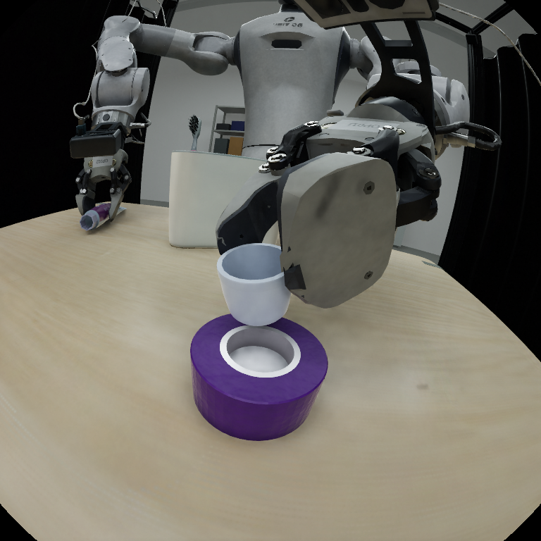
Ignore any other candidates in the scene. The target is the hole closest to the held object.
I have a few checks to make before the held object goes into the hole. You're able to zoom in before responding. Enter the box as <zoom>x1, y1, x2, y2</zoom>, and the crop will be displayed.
<zoom>170, 220, 340, 390</zoom>
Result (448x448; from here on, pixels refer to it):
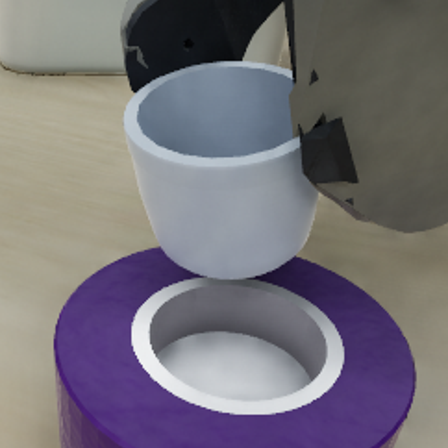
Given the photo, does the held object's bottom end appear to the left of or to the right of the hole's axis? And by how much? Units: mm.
3.5 mm left
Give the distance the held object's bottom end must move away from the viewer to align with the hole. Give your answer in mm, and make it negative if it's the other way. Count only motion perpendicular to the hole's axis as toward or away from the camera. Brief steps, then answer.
Leading end at [233, 228], hole at [238, 337]
Gap along the axis ≈ 13.6 mm
Pushed straight in, it lands at [223, 295]
Its miss has a component of 38.8 px away from the viewer
Scale that way ≈ 3.67 px/mm
Offset = 38.8 / 3.67 = 10.6 mm
=> -10.6
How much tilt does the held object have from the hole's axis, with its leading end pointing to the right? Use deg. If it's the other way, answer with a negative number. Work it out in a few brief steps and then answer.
Leading end at [233, 228]
20 mm back along its center line: [226, 123]
If it were straight, that would be at [251, 113]
The difference has a component of 21.8 px to the left
At about 6.83 px/mm, that's 21.8 / 6.83 = 3.2 mm
Its top leans asin(3.2 / 20) = 9° that way, so its leading end points to the right
=> 9
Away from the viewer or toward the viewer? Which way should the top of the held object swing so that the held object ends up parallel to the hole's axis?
away
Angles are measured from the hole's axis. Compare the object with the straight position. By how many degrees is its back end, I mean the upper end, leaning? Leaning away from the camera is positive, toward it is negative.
-12°
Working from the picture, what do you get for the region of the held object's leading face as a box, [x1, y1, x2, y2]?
[157, 182, 311, 283]
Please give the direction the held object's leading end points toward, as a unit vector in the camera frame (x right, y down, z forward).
[0.02, 0.84, 0.54]
